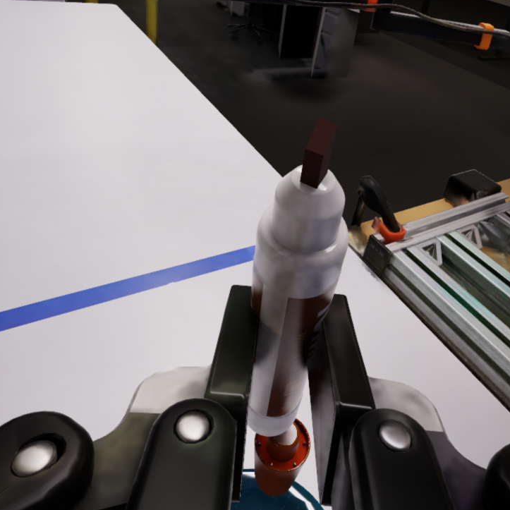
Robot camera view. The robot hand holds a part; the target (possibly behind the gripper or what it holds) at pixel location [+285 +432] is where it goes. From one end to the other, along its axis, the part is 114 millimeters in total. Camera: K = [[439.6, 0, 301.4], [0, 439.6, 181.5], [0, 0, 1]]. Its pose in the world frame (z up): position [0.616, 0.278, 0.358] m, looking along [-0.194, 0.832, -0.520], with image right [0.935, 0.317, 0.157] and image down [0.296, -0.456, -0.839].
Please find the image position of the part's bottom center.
(269, 406)
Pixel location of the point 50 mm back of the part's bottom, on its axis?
(283, 333)
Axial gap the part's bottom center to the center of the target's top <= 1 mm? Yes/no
no
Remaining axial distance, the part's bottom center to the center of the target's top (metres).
0.0074 m
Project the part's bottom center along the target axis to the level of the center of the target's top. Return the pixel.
(267, 418)
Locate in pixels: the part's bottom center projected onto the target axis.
(288, 419)
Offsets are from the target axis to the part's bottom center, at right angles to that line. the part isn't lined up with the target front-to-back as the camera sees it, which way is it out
back, away from the camera
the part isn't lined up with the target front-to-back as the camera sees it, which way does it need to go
forward, toward the camera
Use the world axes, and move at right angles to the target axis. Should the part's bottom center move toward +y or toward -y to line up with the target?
-y
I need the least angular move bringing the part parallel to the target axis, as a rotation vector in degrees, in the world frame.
[-12, -2, 0]
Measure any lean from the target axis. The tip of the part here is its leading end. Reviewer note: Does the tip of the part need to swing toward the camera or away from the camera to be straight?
The tip needs to swing 12° toward the camera.
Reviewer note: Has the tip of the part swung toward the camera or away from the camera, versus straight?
The tip has swung 12° away from the camera.
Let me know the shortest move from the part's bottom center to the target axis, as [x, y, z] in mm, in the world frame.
[7.1, -1.8, 0.0]
